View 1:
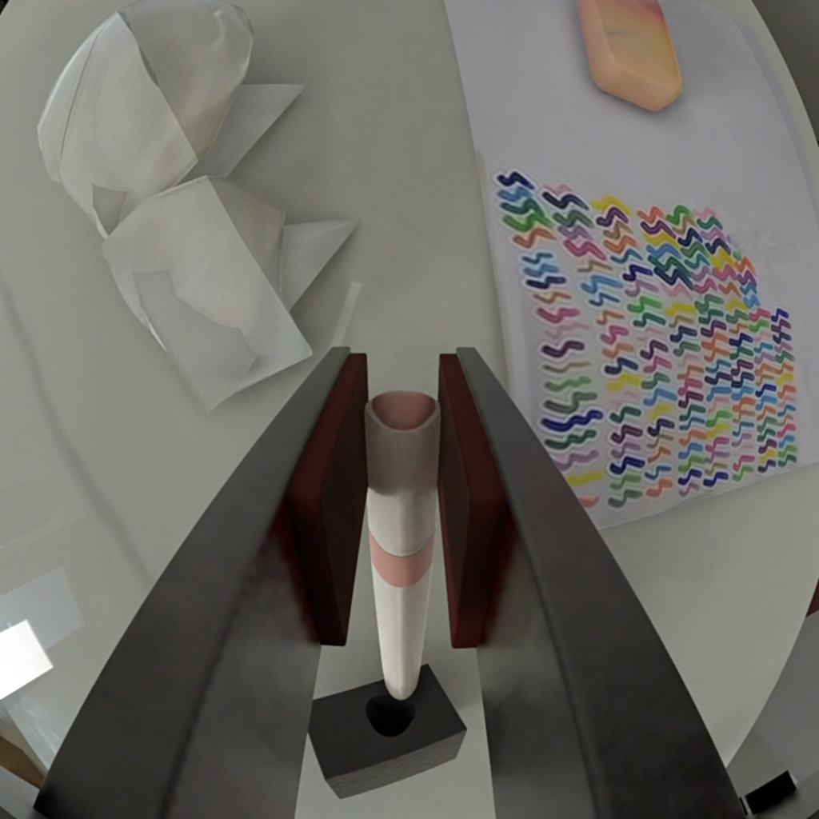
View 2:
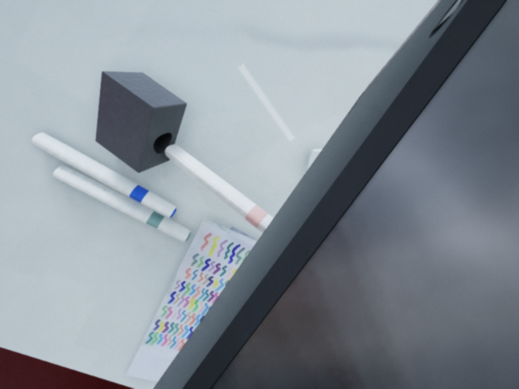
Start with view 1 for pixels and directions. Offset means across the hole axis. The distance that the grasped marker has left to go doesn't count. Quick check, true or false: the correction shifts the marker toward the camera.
True
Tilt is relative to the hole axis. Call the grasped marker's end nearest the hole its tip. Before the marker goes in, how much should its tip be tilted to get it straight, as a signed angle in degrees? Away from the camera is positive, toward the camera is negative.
-7°
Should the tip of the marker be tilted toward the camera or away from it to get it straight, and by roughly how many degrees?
Toward the camera, 7°
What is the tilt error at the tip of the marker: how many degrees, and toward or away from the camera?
7° away from the camera
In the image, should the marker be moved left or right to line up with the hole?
Left
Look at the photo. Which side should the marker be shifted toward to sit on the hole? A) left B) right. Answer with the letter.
A
